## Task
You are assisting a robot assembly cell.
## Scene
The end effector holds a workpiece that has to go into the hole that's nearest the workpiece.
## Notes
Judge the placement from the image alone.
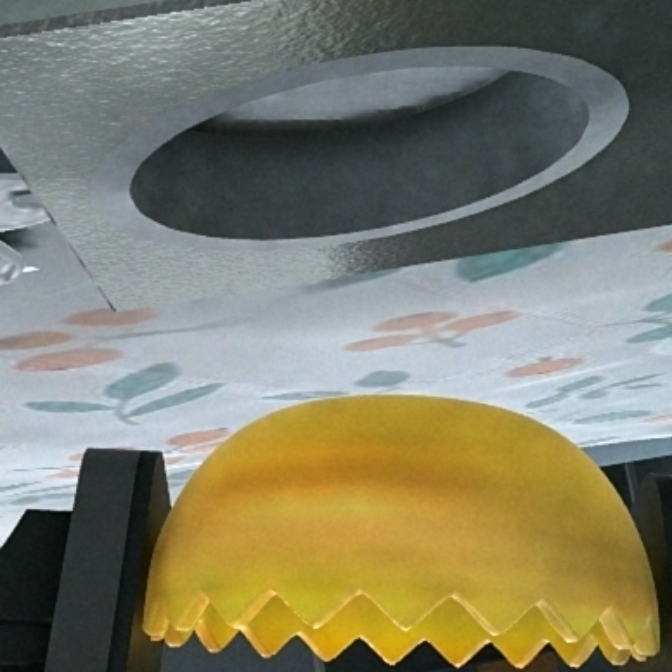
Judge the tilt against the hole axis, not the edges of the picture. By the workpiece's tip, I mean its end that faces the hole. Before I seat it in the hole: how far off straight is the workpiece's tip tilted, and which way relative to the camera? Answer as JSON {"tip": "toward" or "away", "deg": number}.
{"tip": "away", "deg": 6}
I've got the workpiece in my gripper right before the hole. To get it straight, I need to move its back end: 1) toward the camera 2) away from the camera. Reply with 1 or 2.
2
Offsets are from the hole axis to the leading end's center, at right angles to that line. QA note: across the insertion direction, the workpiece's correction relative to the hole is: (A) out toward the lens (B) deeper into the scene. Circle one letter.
B
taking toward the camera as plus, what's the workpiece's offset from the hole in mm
+2 mm
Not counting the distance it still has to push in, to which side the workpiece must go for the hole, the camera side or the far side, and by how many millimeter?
To the far side, 2 mm.
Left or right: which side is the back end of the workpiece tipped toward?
Left
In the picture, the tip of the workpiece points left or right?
right
